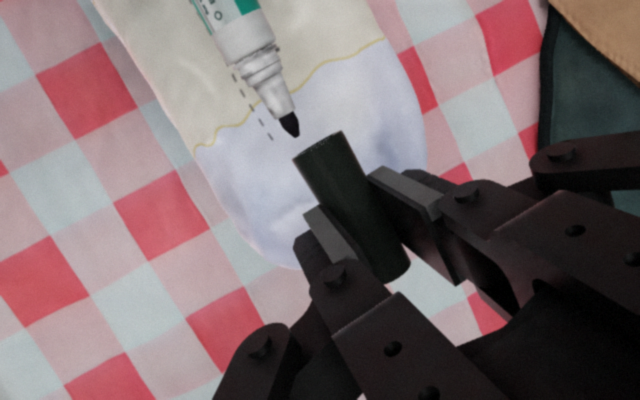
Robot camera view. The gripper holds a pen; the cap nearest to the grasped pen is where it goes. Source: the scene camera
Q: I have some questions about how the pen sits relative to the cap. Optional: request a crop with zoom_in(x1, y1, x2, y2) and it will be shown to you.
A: zoom_in(230, 30, 390, 190)
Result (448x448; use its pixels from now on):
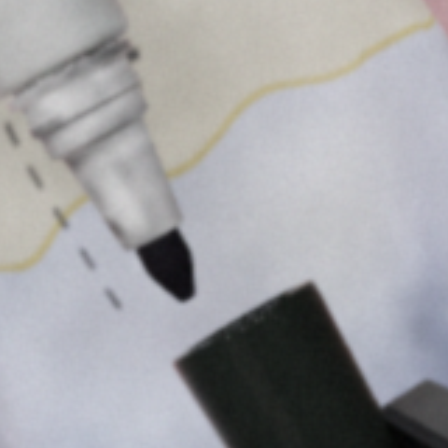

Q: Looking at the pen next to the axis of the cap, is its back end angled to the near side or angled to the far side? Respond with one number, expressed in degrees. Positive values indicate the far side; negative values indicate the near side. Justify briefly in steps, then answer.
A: If it were straight, the pen would be seen about 90° from end-on
It's seen about 80° from end-on
Its back end leans 90 - 80 = 10° to the near side, so its leading end points to the far side
=> -10

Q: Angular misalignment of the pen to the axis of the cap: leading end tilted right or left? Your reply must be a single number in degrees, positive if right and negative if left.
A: -2
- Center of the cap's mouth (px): (240, 320)
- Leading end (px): (188, 298)
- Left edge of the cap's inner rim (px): (185, 352)
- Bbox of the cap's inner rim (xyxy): [185, 287, 295, 353]
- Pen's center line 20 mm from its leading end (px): (95, 125)
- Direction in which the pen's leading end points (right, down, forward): [0.45, 0.83, 0.31]
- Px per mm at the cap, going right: 10.0
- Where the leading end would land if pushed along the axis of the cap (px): (209, 334)
